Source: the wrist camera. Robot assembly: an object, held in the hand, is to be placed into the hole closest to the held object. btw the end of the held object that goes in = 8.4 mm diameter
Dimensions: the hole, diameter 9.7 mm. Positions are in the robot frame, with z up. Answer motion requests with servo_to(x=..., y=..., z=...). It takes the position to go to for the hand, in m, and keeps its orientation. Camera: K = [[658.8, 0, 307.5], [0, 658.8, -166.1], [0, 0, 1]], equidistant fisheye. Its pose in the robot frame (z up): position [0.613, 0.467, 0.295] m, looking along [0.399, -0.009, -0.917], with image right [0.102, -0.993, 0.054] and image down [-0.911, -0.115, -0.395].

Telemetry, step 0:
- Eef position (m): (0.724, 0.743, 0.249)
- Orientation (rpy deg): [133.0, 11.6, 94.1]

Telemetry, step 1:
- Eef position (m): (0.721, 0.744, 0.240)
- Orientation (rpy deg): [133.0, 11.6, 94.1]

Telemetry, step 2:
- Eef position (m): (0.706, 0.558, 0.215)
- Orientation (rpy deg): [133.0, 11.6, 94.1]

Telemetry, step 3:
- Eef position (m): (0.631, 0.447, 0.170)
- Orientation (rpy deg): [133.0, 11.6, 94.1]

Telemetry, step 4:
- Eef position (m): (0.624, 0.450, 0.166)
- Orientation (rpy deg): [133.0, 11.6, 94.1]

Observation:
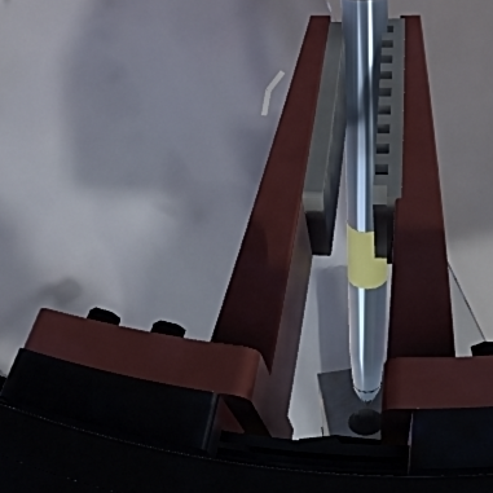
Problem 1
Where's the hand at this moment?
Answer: (0.624, 0.450, 0.166)

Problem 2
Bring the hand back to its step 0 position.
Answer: servo_to(x=0.724, y=0.743, z=0.249)

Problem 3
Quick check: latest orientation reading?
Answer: [133.0, 11.6, 94.1]

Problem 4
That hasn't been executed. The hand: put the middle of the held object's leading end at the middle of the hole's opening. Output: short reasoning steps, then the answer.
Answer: Now at (0.624, 0.450, 0.166)
Move by (-0.009, -0.002, -0.006)
x: 0.624 - 0.009 = 0.615
y: 0.450 - 0.002 = 0.448
z: 0.166 - 0.006 = 0.160
Final answer: servo_to(x=0.615, y=0.448, z=0.160)
